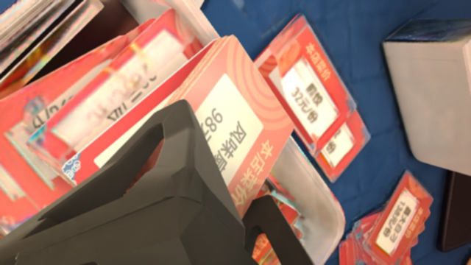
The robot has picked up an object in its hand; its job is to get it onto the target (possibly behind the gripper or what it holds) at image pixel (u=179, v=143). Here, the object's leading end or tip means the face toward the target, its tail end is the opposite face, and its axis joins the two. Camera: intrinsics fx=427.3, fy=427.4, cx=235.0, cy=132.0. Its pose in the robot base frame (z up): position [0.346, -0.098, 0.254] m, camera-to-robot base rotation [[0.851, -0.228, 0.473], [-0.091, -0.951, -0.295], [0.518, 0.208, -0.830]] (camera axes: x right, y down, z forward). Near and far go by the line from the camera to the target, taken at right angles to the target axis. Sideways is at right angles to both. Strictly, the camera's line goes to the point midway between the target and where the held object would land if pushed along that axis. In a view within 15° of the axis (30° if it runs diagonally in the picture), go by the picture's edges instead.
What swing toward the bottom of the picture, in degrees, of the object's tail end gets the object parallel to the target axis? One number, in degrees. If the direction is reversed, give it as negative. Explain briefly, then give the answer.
Leading end at (203, 159)
10 mm back along its center line: (219, 160)
If it were straight, that would be at (214, 166)
The difference has a component of 7.7 px toward the top of the picture
At about 2.54 px/mm, that's 7.7 / 2.54 = 3.0 mm
Its tail end leans asin(3.0 / 10) = 17° that way, so its leading end points toward the bottom of the picture
=> +17
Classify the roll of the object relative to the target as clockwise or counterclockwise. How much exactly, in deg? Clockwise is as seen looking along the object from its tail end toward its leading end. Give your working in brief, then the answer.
Across its leading end, its midline runs from (137, 256) to (253, 84)
Matched to the target, that would run from (132, 252) to (256, 88)
So it's rolled about 3° counterclockwise
=> counterclockwise, 3°
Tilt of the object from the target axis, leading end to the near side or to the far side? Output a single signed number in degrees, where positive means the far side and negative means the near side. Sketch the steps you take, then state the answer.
Leading end at (203, 159)
10 mm back along its center line: (219, 160)
If it were straight, that would be at (214, 166)
The difference has a component of 1.9 px to the far side
At about 2.11 px/mm, that's 1.9 / 2.11 = 0.9 mm
Its tail end leans asin(0.9 / 10) = 5° that way, so its leading end points to the near side
=> -5
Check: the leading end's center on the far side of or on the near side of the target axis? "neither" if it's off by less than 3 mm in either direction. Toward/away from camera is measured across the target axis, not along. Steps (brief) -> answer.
Leading end at (203, 159), target at (179, 143)
Gap along the axis ≈ 24.1 mm
Pushed straight on, it lands at (179, 145)
Its miss has a component of 1.6 px to the far side
Scale that way ≈ 1.94 px/mm
Offset = 1.6 / 1.94 = 0.8 mm
=> neither
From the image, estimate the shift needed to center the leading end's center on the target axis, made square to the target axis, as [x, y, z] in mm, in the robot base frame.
[0.0, 1.3, 0.0]
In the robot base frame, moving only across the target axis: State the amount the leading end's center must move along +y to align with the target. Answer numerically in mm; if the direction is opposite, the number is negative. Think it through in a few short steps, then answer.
Move toward the bottom of the picture ≈ -1.0 mm, along [-0.66, -0.75, 0.00]
Move to the far side ≈ -0.8 mm, along [0.75, -0.66, 0.00]
y: -1.0 × -0.75 + -0.8 × -0.66 = 1.3 mm
=> +1.3
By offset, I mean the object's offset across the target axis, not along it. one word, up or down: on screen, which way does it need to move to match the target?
up
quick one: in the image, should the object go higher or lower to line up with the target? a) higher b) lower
a
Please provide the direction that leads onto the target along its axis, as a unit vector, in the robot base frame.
[0.00, 0.00, -1.00]
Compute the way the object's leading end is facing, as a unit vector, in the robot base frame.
[-0.27, -0.17, -0.95]
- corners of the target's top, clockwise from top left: (58, 168), (218, 34), (272, 123), (140, 250)
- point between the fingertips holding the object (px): (218, 158)
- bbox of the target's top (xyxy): [58, 34, 272, 250]
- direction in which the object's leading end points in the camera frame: [-0.70, 0.02, 0.71]
